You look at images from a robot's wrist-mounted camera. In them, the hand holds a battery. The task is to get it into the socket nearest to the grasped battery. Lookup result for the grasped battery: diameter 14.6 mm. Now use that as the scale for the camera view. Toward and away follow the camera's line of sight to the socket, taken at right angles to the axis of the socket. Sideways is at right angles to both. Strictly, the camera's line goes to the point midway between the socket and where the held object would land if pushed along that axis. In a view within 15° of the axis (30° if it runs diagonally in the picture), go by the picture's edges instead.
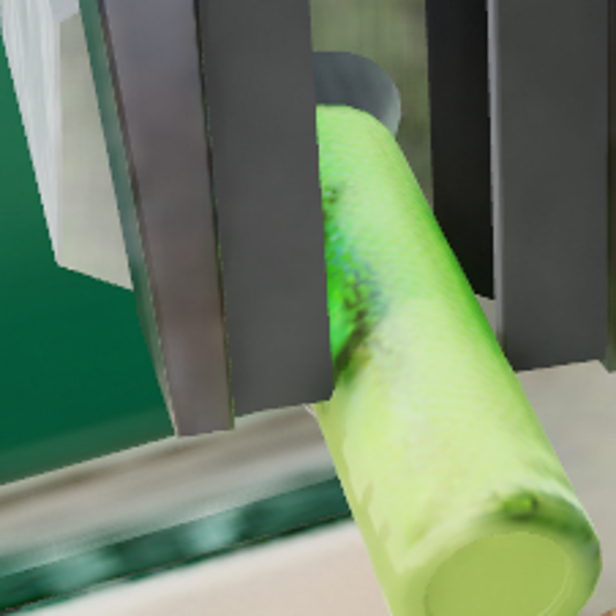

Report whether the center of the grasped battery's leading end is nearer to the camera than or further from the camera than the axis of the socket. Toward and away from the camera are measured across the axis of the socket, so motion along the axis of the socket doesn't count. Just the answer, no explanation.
Further
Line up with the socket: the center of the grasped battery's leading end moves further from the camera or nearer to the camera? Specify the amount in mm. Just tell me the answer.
Nearer, 3.8 mm
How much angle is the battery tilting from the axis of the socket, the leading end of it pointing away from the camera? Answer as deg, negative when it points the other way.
4.3
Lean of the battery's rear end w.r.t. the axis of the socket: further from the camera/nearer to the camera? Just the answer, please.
Nearer
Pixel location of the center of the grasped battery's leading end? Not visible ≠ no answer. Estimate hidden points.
(316, 173)
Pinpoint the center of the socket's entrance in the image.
(314, 125)
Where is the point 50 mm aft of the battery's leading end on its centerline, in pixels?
(490, 568)
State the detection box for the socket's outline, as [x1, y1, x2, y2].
[229, 50, 400, 195]
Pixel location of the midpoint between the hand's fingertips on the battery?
(387, 312)
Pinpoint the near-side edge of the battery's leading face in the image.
(289, 108)
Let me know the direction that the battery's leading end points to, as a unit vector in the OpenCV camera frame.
[-0.13, -0.59, 0.80]
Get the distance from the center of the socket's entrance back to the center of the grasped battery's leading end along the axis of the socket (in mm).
1.6 mm
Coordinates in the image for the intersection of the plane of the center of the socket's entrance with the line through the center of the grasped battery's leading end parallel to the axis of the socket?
(312, 162)
